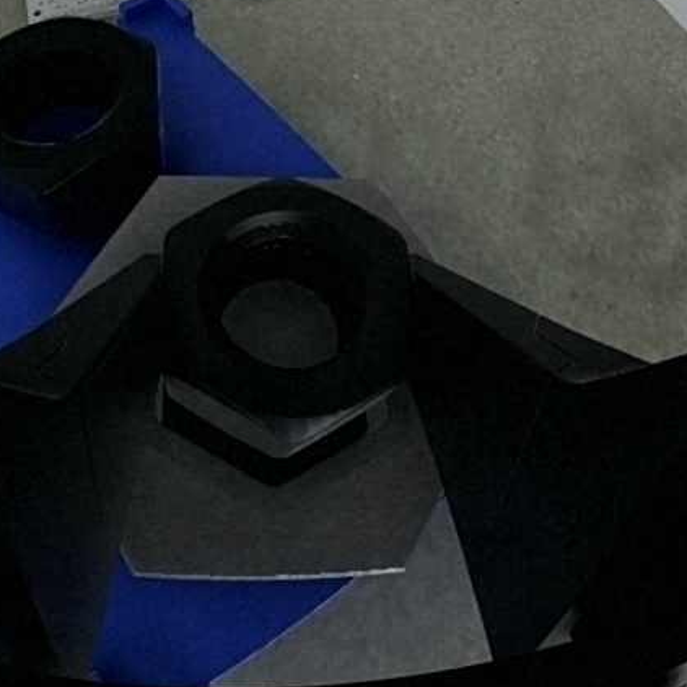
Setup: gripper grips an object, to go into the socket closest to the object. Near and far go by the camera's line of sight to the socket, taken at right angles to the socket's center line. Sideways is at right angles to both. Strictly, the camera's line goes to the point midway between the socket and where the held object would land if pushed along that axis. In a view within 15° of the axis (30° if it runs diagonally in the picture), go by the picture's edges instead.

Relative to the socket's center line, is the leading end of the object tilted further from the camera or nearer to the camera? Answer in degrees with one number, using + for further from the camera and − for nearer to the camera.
1.1
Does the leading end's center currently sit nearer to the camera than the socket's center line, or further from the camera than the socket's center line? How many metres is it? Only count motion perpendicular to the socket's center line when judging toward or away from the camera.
further, 0.0034 m
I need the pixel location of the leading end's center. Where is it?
[276, 342]
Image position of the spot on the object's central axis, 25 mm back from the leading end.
[291, 296]
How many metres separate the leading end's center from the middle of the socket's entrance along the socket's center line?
0.0008 m
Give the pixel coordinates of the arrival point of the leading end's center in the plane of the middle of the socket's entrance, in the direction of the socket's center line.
[275, 343]
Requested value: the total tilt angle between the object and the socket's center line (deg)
1.1 degrees
